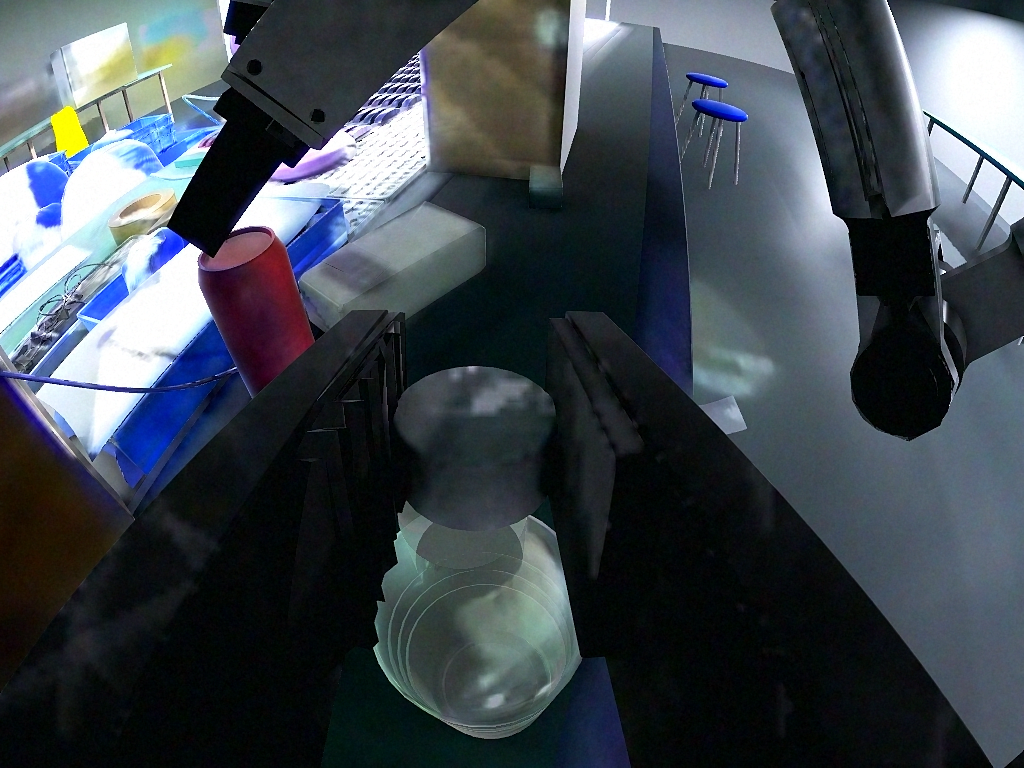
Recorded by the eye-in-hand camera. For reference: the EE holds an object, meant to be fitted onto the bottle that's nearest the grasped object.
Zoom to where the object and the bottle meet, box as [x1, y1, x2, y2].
[350, 390, 610, 650]
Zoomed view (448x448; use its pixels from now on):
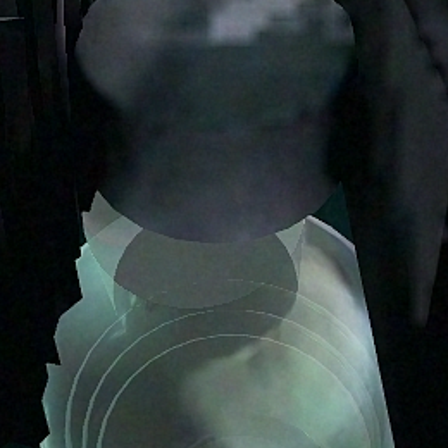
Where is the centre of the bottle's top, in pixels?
[192, 204]
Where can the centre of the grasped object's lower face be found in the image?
[216, 148]
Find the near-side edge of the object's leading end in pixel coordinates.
[232, 250]
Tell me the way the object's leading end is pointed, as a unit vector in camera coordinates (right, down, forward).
[-0.04, 0.83, 0.55]
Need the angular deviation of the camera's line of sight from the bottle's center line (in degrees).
29 degrees
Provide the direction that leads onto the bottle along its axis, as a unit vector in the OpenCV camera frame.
[-0.02, 0.68, 0.73]
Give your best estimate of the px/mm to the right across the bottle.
10.2
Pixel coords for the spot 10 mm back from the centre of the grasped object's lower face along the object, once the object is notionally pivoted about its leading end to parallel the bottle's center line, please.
[211, 85]
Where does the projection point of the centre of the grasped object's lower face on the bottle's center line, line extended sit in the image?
[189, 178]
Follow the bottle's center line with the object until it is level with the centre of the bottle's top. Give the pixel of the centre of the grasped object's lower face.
[218, 175]
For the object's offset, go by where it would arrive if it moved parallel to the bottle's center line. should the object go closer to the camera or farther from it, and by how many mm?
closer to the camera, 3.0 mm
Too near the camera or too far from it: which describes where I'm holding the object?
Too far from it.
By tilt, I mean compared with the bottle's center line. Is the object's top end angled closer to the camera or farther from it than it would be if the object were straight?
It's angled farther from the camera.
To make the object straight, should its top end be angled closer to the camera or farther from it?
It should be angled closer to the camera.
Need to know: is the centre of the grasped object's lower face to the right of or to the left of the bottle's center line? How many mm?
Right, 2.9 mm
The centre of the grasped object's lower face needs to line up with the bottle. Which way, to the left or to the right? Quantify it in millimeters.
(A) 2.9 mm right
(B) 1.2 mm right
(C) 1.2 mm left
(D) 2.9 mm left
D
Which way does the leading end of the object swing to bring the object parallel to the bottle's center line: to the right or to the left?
Right
